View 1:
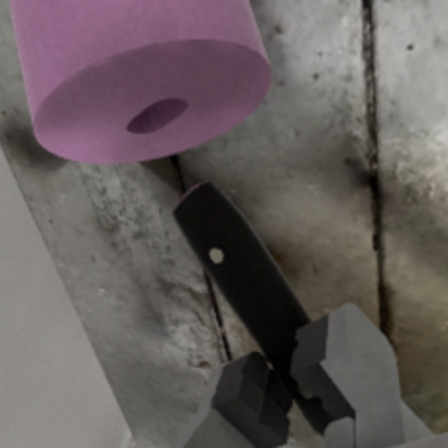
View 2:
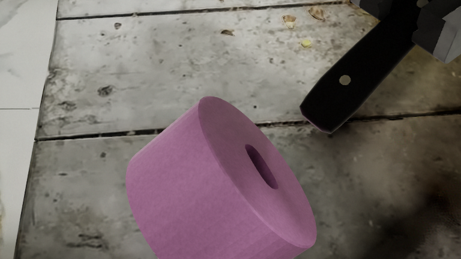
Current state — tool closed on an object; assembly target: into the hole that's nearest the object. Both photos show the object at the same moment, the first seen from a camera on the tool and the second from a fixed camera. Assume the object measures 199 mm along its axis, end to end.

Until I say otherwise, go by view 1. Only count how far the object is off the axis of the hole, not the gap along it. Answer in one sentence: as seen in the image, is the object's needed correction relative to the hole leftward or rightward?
Its needed correction is leftward.
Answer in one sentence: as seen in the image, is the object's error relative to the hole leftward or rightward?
Its error is rightward.
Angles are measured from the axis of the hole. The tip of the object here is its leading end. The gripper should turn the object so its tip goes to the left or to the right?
So the tip goes to the right.
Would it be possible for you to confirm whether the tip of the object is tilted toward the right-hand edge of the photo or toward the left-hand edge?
It is tilted toward the left-hand edge.
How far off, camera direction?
0.7 mm too close to the camera.
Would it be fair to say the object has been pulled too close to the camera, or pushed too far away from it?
pulled
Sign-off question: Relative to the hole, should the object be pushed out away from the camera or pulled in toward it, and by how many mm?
Out away from the camera, 0.7 mm
